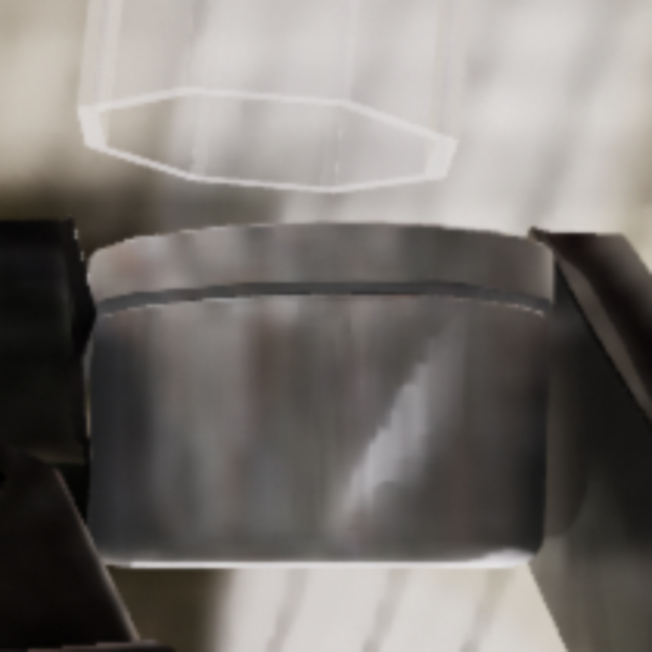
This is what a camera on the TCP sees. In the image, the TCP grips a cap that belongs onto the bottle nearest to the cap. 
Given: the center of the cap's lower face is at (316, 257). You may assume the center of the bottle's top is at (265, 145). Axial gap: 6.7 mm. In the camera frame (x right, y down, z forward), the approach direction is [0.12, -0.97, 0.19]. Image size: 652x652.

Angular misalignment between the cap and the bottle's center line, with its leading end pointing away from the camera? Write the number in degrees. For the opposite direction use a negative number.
-4

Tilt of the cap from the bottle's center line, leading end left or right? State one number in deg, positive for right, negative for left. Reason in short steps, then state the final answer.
Leading end at (316, 257)
20 mm back along its center line: (322, 556)
If it were straight, that would be at (287, 553)
The difference has a component of 34.8 px right
At about 15.32 px/mm, that's 34.8 / 15.32 = 2.3 mm
Its rear end leans asin(2.3 / 20) = 7° that way, so its leading end points left
Answer: -7

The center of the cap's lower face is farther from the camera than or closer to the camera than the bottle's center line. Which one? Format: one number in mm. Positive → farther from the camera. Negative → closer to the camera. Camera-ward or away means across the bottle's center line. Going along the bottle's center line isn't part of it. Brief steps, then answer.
Leading end at (316, 257), bottle at (265, 145)
Gap along the axis ≈ 6.7 mm
Pushed straight on, it lands at (325, 161)
Its miss has a component of 10.2 px farther from the camera
Scale that way ≈ 3.73 px/mm
Offset = 10.2 / 3.73 = 2.7 mm
Answer: 2.7
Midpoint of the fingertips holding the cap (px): (291, 340)
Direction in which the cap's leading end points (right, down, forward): [0.00, -0.99, 0.14]
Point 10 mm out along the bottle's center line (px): (250, 290)
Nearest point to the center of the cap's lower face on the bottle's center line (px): (255, 242)
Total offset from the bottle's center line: 5.0 mm
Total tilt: 8 deg
